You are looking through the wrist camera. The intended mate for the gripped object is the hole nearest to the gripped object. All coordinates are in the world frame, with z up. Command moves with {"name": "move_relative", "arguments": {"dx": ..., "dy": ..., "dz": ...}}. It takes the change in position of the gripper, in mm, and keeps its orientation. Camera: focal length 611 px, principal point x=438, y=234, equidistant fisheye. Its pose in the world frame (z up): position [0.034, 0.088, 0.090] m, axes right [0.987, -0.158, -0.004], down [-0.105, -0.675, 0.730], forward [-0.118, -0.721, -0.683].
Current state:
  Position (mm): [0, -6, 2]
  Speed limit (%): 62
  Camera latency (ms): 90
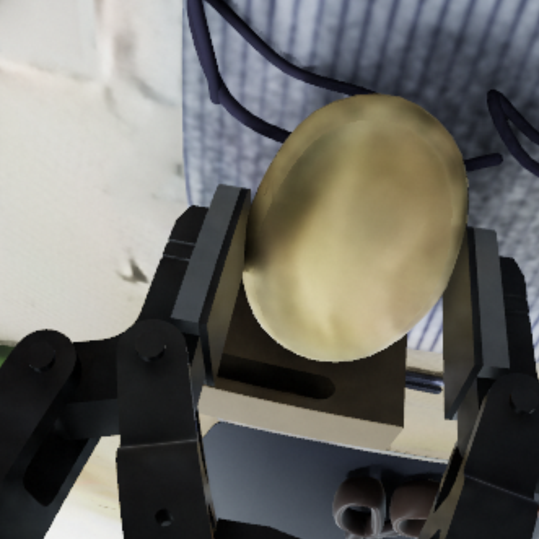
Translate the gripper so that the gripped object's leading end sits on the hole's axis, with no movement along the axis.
{"name": "move_relative", "arguments": {"dx": -9, "dy": 5, "dz": 3}}
